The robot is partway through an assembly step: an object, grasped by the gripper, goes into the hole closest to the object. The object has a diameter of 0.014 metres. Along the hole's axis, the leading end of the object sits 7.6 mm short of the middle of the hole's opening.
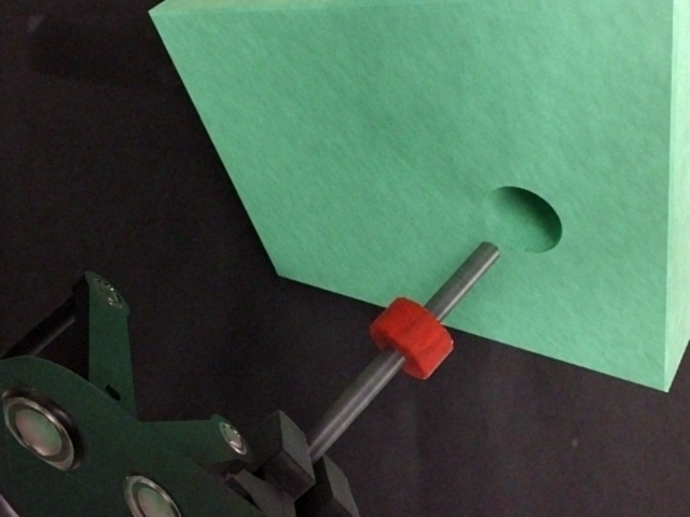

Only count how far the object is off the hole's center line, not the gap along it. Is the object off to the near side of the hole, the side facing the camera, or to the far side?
far
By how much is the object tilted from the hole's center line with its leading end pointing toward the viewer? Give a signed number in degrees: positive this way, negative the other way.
+13
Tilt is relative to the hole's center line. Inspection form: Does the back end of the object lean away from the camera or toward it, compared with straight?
The back end leans 13° away from the camera.
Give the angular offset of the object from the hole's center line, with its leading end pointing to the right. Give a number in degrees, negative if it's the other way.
+7
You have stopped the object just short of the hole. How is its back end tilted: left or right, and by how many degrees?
Left, 7°
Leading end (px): (493, 247)
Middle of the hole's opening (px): (520, 220)
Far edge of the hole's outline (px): (504, 243)
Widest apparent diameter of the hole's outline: 87 px
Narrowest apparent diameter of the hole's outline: 58 px
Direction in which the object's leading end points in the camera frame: [0.68, -0.68, 0.29]
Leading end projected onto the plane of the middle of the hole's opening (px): (509, 222)
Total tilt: 14°
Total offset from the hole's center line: 2.7 mm
